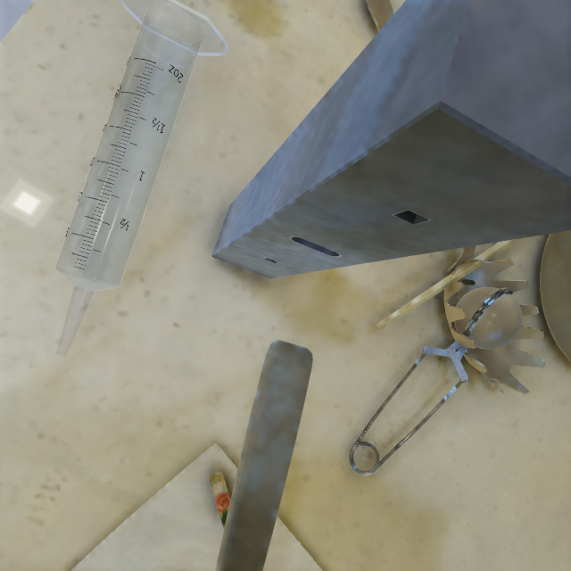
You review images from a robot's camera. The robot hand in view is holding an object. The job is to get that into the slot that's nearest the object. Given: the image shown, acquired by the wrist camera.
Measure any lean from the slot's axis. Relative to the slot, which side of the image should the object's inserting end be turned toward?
Right

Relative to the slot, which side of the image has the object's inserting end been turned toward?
Left

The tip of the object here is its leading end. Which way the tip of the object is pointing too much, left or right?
It points too much to the left.

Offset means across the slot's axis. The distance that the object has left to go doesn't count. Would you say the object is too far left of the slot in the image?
No

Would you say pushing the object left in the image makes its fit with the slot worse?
No

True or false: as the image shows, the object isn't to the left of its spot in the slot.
True

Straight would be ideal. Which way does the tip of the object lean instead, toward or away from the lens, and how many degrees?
Away from the lens, 7°

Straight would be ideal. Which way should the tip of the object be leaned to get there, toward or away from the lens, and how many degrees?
Toward the lens, 7°

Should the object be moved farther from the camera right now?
Yes

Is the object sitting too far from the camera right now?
No
